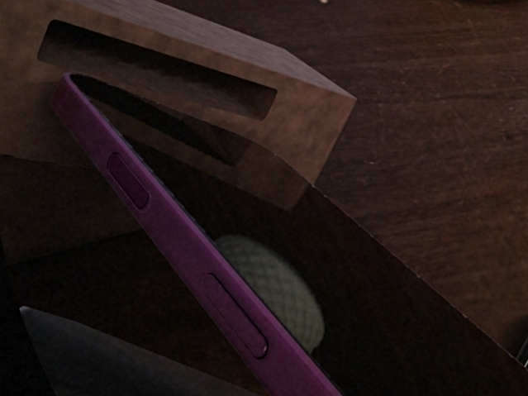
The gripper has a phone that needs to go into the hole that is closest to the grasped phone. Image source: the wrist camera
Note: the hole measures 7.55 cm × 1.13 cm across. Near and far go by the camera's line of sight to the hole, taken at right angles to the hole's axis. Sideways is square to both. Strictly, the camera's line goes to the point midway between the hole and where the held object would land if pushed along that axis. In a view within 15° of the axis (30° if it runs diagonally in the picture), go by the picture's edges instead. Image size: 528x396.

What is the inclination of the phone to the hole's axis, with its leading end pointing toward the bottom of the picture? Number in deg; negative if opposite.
0
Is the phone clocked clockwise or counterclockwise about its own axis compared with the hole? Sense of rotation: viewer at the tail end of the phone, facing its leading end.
clockwise
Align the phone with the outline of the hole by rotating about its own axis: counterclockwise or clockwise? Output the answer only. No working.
counterclockwise
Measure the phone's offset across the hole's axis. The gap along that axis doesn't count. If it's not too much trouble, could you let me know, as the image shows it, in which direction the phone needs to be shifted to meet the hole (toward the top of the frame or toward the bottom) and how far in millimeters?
Toward the top of the frame, 9.6 mm
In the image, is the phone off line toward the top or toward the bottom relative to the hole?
Toward the bottom
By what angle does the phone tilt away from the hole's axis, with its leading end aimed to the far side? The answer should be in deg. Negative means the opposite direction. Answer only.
+1
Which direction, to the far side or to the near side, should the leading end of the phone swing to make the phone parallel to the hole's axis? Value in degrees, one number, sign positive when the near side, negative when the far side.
+1
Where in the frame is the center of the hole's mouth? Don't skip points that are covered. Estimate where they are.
(172, 76)
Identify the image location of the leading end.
(166, 119)
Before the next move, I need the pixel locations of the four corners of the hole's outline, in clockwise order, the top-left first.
(51, 17), (279, 90), (264, 121), (35, 59)
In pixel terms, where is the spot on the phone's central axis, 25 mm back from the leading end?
(208, 162)
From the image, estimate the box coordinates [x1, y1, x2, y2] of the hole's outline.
[35, 17, 279, 121]
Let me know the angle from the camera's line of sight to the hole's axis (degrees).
34
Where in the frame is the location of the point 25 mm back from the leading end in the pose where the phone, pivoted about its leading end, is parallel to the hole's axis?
(209, 164)
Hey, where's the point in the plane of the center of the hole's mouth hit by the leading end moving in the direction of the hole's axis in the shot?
(146, 100)
